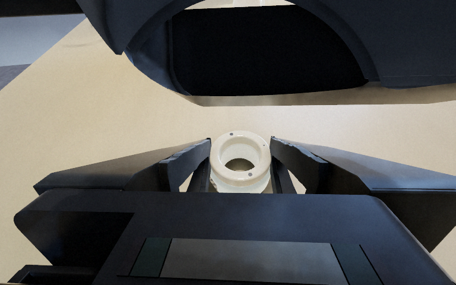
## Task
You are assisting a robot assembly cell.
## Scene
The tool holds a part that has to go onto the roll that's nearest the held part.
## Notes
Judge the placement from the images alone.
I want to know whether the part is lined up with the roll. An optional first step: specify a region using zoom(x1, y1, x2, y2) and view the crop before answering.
zoom(170, 110, 300, 240)
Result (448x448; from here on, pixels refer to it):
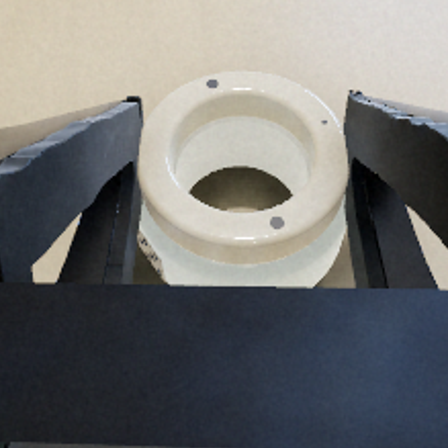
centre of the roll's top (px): (241, 172)
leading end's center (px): (241, 172)
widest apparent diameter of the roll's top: 221 px
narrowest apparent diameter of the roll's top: 188 px
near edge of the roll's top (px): (238, 277)
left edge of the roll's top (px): (131, 168)
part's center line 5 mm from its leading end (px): (241, 157)
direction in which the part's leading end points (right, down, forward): [0.05, 0.63, 0.78]
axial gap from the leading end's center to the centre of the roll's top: 2.8 mm
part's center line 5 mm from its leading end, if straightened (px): (242, 157)
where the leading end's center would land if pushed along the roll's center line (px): (241, 180)
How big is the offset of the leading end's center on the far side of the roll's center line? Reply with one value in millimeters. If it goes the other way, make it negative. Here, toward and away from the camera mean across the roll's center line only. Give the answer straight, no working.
-1.8
